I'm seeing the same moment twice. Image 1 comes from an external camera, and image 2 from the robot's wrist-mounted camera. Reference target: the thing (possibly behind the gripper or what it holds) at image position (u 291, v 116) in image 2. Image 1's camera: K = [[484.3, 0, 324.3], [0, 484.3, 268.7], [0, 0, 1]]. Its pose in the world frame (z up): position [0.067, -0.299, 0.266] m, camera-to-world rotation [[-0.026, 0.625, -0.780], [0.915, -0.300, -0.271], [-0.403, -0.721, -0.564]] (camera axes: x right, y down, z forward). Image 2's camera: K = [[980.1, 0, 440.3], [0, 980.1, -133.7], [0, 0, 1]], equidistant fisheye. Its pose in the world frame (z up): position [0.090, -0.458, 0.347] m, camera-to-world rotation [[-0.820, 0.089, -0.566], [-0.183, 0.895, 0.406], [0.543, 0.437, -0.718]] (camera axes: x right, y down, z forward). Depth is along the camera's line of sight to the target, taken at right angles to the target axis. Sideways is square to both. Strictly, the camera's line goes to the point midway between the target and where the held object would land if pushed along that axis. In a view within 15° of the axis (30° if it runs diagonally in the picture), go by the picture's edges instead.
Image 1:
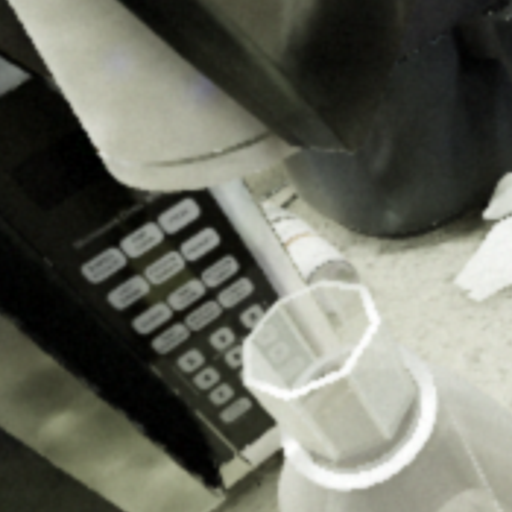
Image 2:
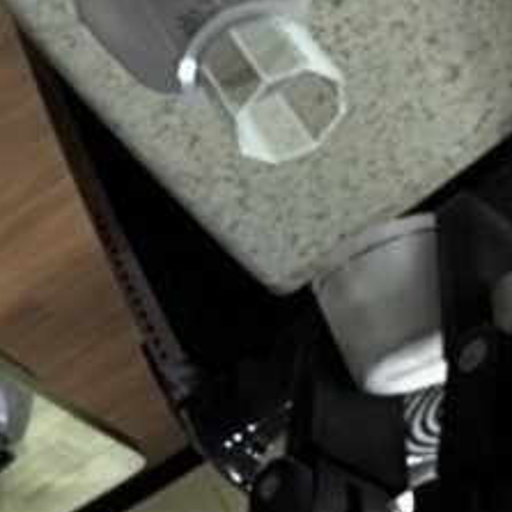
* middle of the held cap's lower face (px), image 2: [389, 256]
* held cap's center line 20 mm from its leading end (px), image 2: [432, 347]
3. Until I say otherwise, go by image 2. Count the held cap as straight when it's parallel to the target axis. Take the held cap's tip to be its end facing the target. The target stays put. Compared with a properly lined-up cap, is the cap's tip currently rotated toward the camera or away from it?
The tip is rotated 5.6° toward the camera.
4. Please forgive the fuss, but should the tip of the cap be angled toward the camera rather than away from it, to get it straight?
No
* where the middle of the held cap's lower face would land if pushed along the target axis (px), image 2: [299, 135]
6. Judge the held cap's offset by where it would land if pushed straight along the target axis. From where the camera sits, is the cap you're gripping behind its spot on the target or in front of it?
Behind
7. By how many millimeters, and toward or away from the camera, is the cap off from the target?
6 mm away from the camera.
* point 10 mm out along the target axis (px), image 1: [280, 292]
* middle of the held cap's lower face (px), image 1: [227, 118]
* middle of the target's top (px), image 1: [307, 333]
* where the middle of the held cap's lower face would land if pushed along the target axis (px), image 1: [340, 313]
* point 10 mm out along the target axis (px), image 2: [314, 146]
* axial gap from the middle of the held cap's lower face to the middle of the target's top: 37 mm
